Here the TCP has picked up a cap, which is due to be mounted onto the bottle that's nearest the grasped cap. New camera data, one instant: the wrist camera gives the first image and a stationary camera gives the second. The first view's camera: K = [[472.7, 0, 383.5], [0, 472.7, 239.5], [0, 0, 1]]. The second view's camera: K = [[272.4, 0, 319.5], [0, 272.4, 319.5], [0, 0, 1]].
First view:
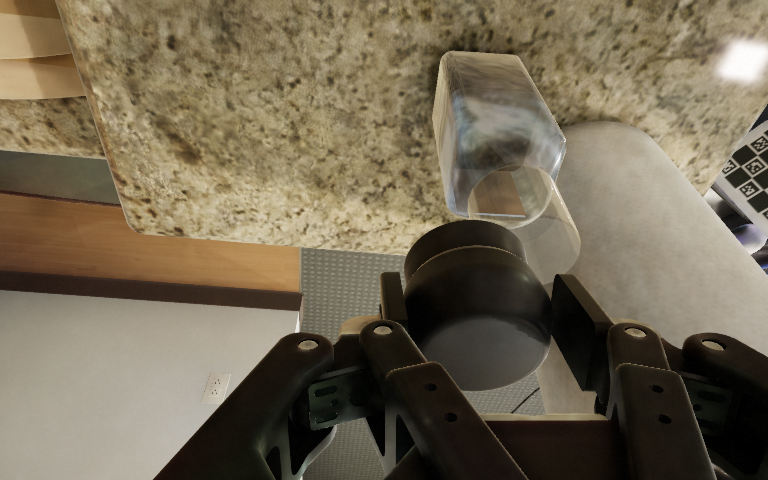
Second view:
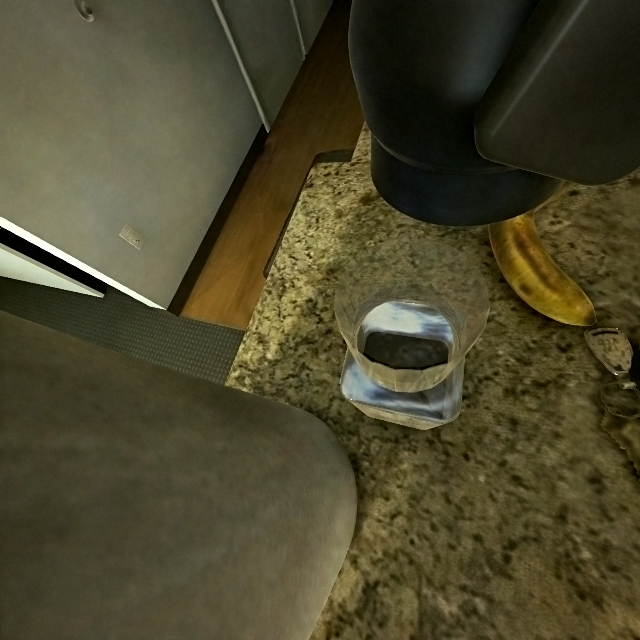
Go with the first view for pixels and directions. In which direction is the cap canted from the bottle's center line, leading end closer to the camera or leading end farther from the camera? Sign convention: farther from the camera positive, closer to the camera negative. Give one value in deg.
1
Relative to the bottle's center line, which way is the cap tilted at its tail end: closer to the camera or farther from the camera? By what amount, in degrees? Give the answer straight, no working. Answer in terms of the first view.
1° closer
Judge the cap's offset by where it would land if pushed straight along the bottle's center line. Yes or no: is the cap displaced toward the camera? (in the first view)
Yes
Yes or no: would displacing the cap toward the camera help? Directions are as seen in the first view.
No
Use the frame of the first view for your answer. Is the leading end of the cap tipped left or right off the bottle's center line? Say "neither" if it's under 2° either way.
neither
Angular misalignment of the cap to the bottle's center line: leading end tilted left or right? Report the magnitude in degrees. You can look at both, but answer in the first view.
1° left
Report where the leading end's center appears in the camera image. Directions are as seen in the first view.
[464, 267]
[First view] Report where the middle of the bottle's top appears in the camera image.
[529, 256]
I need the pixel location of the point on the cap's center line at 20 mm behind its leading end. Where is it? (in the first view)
[471, 305]
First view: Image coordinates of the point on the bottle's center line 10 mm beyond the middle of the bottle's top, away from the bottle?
[535, 272]
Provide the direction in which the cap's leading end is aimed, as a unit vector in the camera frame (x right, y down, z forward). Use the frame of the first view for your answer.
[0.00, -0.64, 0.77]
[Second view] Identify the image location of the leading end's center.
[462, 154]
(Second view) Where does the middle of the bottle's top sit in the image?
[405, 295]
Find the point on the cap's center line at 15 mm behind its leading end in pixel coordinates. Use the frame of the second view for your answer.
[479, 89]
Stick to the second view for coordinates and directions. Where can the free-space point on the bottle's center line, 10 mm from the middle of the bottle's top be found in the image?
[407, 277]
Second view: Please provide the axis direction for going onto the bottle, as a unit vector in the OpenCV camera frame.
[0.25, 0.39, 0.89]
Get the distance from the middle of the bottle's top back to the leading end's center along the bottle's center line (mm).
18.7
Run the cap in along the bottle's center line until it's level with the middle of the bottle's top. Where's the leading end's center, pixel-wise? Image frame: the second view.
[450, 208]
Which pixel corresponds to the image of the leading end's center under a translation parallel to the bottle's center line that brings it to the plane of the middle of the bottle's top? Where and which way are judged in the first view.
[458, 236]
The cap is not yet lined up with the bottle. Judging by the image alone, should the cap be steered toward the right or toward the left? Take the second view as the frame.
Toward the left
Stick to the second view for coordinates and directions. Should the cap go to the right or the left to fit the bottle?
It should go to the left.
